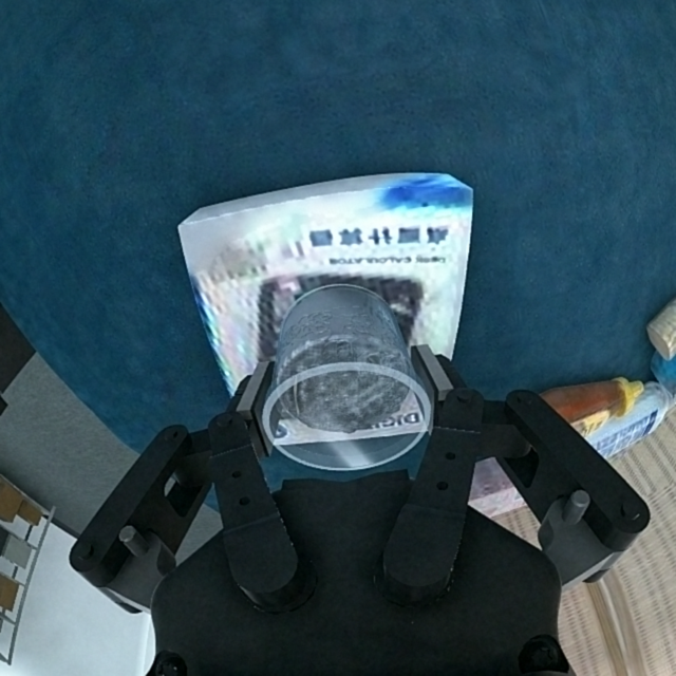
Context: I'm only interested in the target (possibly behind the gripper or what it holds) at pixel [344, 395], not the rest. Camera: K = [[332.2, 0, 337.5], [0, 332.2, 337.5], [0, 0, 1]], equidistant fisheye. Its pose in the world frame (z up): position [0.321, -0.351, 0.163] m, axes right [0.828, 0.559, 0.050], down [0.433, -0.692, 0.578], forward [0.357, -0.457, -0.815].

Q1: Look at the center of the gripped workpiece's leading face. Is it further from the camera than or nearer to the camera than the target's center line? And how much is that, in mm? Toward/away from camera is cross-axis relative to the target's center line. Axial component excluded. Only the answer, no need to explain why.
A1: nearer, 2.4 mm
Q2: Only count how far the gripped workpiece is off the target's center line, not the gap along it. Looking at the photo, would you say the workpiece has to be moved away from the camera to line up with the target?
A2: Yes
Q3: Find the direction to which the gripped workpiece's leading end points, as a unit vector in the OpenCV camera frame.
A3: [-0.03, -0.59, 0.80]
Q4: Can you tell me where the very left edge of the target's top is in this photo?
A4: [272, 401]
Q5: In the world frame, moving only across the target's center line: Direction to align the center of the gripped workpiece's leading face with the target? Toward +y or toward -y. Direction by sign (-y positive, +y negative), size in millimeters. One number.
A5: 2.0
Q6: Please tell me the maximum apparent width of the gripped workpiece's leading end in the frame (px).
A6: 162 px
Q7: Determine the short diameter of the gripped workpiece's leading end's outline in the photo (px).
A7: 107 px
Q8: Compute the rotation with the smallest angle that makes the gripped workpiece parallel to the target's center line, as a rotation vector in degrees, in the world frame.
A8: [-2, 0, 0]
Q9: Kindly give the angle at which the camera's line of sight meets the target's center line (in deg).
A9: 45°
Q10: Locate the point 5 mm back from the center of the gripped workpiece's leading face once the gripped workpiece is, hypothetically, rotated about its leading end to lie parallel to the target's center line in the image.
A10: [347, 423]
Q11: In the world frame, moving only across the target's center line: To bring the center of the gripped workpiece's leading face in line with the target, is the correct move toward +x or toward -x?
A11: +x
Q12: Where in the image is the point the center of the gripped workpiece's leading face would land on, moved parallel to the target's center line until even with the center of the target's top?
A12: [344, 391]
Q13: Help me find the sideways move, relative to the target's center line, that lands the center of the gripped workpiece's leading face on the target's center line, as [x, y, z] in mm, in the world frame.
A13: [1.4, -2.0, 0.0]
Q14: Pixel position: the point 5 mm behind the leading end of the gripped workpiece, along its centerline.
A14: [347, 423]
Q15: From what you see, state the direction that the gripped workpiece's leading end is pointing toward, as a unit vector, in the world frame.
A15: [0.01, 0.03, -1.00]
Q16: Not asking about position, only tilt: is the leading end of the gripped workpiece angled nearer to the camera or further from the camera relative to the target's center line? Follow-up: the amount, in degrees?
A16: nearer, 1°
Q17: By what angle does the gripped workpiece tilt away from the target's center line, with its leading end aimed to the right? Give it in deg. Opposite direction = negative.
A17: 1
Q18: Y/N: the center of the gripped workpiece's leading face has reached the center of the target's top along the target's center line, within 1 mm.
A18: no
